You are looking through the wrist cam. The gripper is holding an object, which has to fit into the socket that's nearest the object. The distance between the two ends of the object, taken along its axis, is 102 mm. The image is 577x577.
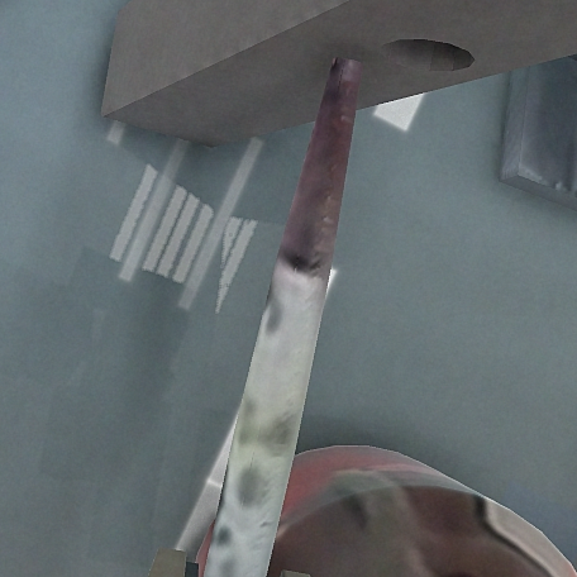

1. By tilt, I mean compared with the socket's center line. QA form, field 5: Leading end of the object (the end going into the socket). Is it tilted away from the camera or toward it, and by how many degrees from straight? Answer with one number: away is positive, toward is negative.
-8°
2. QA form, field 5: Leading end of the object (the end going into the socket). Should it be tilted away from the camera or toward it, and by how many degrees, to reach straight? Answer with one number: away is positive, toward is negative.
8°
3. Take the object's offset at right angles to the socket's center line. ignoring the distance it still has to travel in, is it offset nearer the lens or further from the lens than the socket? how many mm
further from the lens, 1.4 mm
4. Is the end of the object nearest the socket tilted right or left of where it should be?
right
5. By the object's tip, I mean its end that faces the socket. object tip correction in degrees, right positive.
-2
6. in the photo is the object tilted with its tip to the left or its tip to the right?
right
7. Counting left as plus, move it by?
-9.2 mm
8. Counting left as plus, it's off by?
9.2 mm
